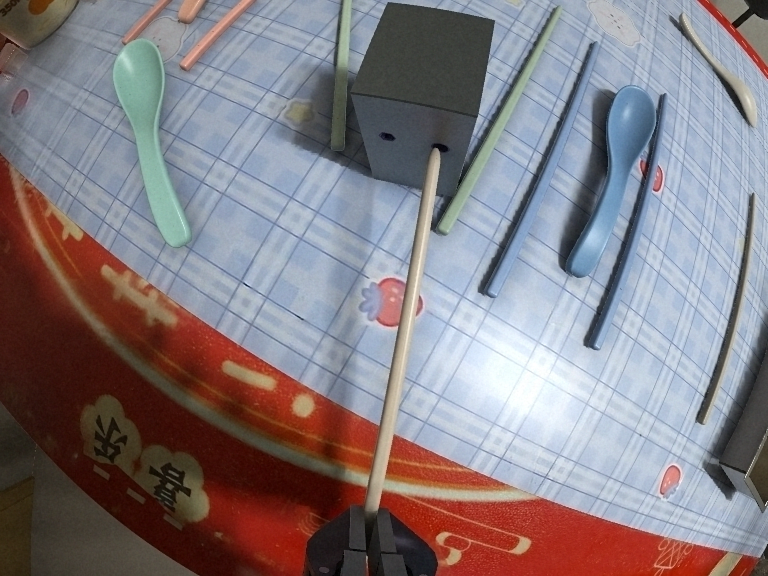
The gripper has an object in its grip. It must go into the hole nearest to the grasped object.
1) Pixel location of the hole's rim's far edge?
(439, 151)

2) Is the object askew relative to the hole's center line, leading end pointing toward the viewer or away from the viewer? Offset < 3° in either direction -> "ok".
Toward

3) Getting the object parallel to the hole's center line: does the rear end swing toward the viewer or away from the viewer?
Toward

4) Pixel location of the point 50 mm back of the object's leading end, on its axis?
(415, 271)

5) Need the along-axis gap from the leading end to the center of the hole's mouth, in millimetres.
0.3 mm

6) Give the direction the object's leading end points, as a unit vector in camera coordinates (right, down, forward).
[0.17, -0.98, -0.04]

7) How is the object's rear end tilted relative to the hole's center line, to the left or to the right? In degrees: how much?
Right, 5°

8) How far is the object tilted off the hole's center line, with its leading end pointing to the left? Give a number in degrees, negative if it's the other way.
5

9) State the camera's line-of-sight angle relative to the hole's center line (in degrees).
62°

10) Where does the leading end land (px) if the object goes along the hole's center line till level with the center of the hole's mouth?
(436, 147)

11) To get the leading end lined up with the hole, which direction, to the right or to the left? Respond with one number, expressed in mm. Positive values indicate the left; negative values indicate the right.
-1.7

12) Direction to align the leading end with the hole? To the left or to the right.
Right

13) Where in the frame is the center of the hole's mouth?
(440, 147)

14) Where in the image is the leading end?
(435, 147)

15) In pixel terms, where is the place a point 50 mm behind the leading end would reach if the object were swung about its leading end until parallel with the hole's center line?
(405, 267)
